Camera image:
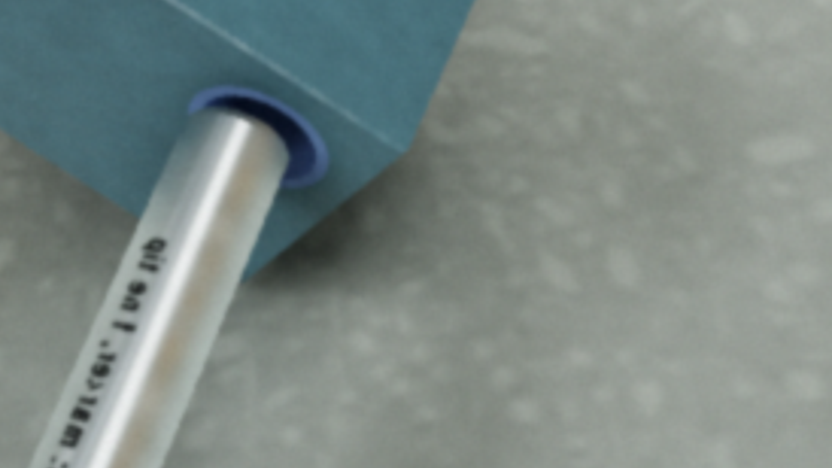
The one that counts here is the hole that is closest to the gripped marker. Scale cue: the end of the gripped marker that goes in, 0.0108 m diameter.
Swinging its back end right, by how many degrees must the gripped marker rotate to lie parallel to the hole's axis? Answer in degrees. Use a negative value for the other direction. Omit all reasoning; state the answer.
-4
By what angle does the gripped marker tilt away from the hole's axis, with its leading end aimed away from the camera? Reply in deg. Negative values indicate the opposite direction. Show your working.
Leading end at (241, 131)
30 mm back along its center line: (120, 411)
If it were straight, that would be at (105, 385)
The difference has a component of 21.1 px farther from the camera
At about 4.25 px/mm, that's 21.1 / 4.25 = 5.0 mm
Its back end leans asin(5.0 / 30) = 10° that way, so its leading end points closer to the camera
So: -10
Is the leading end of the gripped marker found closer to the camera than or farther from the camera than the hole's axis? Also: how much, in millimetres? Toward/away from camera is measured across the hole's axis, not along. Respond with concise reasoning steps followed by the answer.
Leading end at (241, 131), hole at (257, 138)
Gap along the axis ≈ 1.9 mm
Pushed straight in, it lands at (248, 117)
Its miss has a component of 14.8 px closer to the camera
Scale that way ≈ 5.56 px/mm
Offset = 14.8 / 5.56 = 2.7 mm
So: closer, 2.7 mm
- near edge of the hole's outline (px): (274, 106)
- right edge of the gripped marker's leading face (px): (291, 154)
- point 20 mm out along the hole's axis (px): (173, 297)
